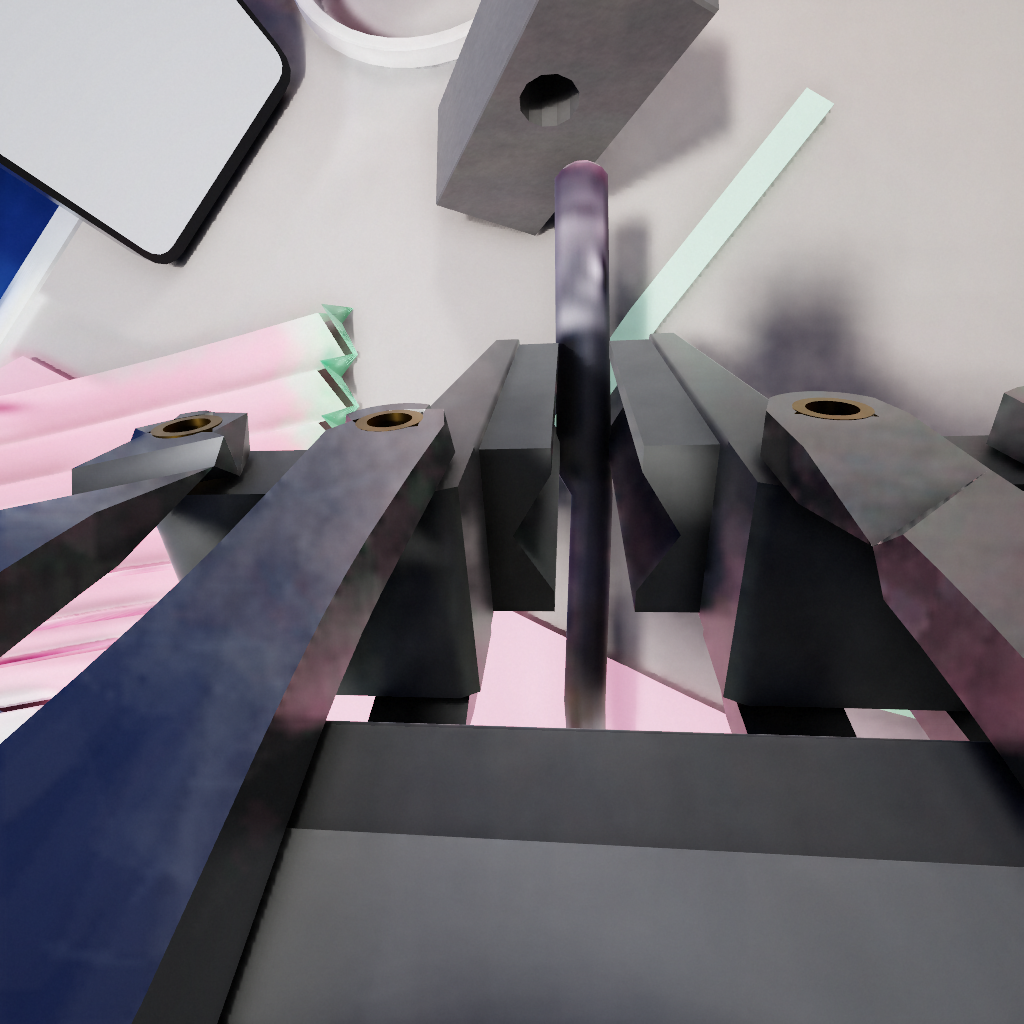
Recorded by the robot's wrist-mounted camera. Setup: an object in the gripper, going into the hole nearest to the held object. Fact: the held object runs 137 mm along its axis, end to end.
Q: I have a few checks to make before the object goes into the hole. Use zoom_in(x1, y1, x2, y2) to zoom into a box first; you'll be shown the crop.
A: zoom_in(410, 0, 750, 340)
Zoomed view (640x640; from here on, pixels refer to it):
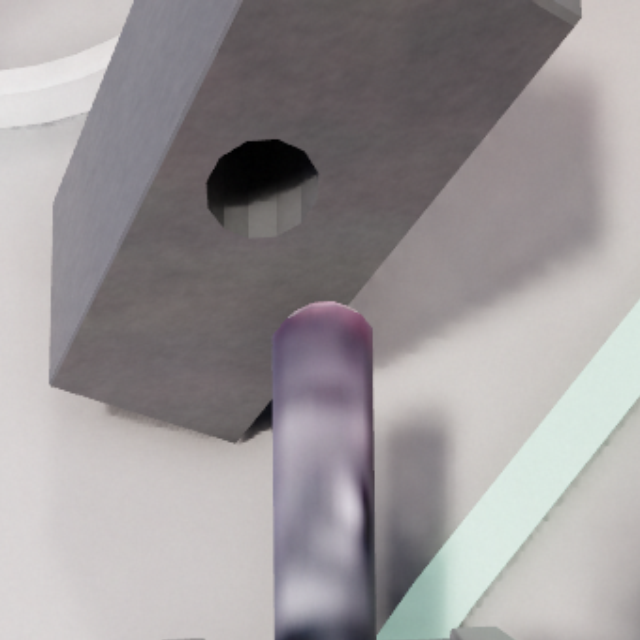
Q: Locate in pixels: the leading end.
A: (322, 324)
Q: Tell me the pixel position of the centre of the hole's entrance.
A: (262, 191)
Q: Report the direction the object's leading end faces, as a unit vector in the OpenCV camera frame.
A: [0.00, -1.00, 0.04]
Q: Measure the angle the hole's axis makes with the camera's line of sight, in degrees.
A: 45.3
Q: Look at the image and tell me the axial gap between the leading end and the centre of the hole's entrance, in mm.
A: 17.6
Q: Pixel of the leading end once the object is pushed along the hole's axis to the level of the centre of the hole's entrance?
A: (319, 182)
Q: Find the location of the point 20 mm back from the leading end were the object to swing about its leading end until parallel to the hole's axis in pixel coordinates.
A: (325, 493)
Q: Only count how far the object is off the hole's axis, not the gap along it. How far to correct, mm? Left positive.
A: 6.4 mm
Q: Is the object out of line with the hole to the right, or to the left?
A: right
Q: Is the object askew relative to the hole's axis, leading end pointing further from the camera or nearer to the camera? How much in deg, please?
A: 6.3° nearer
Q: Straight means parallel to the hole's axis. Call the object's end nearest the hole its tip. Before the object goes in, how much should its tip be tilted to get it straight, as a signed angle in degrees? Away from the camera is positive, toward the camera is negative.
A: +6.3°
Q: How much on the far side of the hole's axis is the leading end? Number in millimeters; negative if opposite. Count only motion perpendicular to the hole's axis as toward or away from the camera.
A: -0.5
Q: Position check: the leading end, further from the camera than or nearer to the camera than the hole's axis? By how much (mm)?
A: 0.5 mm nearer
